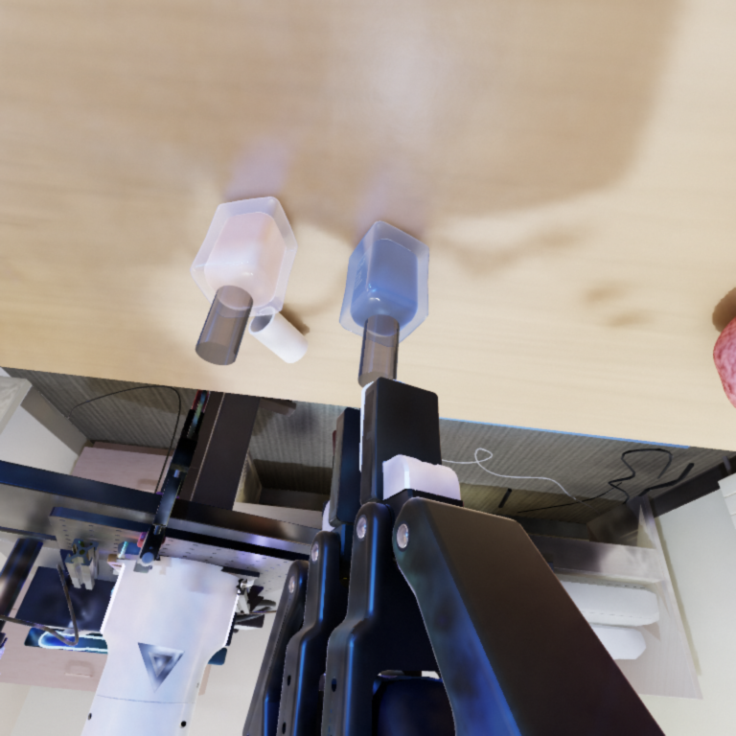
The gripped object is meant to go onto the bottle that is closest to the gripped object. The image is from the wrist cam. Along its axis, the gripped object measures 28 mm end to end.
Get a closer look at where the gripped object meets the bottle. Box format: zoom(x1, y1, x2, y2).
zoom(340, 330, 450, 440)
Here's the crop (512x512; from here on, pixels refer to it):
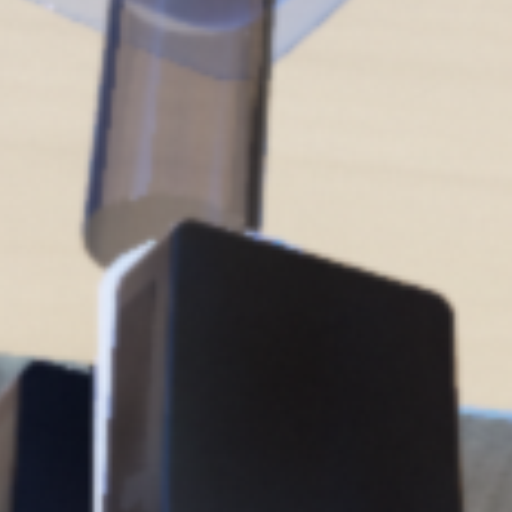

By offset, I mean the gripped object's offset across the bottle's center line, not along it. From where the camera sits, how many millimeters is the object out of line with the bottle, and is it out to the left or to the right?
4 mm, to the right

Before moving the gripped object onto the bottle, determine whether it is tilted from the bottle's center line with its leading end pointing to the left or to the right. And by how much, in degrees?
Left, 3°
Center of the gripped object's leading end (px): [218, 294]
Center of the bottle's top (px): [170, 244]
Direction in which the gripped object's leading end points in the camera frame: [0.03, -0.82, 0.57]
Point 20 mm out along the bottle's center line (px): [148, 492]
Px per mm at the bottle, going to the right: 13.7

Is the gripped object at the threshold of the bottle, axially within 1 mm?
No
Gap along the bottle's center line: 4 mm
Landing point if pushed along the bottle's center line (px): [221, 249]
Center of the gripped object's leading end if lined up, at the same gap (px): [166, 289]
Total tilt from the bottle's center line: 3°
